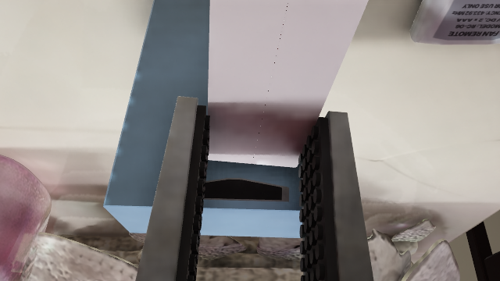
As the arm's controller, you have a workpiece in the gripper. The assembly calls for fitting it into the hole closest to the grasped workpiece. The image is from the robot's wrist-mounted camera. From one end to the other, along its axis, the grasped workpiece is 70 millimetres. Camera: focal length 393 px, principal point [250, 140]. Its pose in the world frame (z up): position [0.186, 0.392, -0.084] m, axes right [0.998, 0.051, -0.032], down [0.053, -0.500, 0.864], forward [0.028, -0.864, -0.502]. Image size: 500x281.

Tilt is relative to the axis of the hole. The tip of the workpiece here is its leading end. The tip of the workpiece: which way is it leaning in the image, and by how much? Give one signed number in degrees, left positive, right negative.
9.0°
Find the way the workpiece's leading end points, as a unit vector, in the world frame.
[-0.05, -1.00, 0.07]
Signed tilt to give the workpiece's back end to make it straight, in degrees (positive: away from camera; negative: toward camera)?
-2.7°
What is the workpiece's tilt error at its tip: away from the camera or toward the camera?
The tip is off by 2.7° toward the camera.
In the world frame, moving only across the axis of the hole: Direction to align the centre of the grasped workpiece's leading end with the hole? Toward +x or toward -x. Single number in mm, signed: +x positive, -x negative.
-5.4
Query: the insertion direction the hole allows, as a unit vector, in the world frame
[0.10, -1.00, 0.00]
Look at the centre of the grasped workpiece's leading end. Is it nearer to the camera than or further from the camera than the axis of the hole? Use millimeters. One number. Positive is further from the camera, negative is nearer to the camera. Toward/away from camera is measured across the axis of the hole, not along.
4.3
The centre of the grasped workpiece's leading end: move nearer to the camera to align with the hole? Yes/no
yes
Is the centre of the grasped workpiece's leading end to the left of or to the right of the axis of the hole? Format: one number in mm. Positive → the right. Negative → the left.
6.2
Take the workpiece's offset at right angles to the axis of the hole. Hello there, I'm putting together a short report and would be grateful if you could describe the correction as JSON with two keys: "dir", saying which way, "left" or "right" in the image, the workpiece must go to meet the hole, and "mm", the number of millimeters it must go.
{"dir": "left", "mm": 6.2}
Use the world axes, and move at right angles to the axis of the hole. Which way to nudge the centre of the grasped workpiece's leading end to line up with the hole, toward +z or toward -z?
+z
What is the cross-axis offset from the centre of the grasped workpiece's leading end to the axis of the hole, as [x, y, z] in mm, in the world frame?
[-5.4, -0.5, 5.3]
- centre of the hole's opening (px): [234, 189]
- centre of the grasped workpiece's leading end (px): [251, 160]
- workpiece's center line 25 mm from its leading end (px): [263, 104]
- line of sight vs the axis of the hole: 23.7°
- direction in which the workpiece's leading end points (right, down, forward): [-0.10, 0.56, 0.82]
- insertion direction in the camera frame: [0.05, 0.50, 0.86]
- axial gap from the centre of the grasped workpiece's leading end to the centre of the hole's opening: 7.9 mm
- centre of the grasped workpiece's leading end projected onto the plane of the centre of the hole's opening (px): [253, 172]
